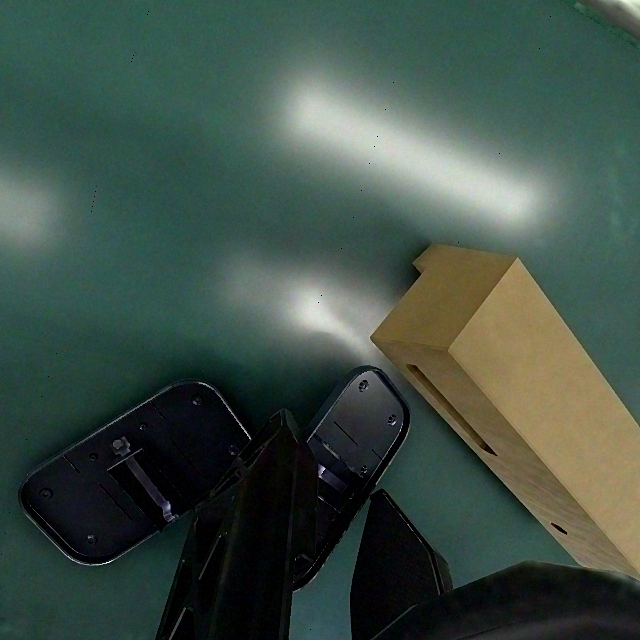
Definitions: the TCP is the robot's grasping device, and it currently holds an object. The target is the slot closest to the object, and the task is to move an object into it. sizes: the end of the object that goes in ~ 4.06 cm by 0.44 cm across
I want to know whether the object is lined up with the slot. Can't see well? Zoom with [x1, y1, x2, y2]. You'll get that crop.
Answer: [220, 220, 530, 530]
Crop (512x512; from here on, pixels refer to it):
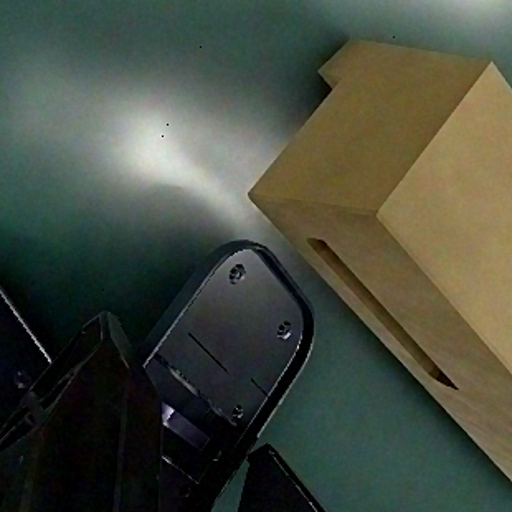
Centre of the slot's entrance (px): [382, 315]
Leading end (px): [285, 275]
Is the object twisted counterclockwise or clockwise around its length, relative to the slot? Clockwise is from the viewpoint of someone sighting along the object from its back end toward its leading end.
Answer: Clockwise
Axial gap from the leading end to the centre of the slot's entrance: 2.8 mm
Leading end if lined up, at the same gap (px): [374, 327]
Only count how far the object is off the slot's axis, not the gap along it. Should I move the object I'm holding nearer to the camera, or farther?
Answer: I should move it nearer.
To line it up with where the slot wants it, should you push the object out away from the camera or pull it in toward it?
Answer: Pull in
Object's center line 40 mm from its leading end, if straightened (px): [154, 442]
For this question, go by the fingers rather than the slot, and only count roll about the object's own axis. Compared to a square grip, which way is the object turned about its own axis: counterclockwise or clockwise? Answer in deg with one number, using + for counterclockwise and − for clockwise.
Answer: -21
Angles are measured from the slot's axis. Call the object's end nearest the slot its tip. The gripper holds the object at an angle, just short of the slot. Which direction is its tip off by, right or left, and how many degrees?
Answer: Left, 3 degrees
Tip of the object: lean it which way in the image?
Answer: Right
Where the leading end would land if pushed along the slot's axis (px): [293, 264]
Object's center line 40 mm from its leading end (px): [164, 450]
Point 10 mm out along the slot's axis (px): [351, 359]
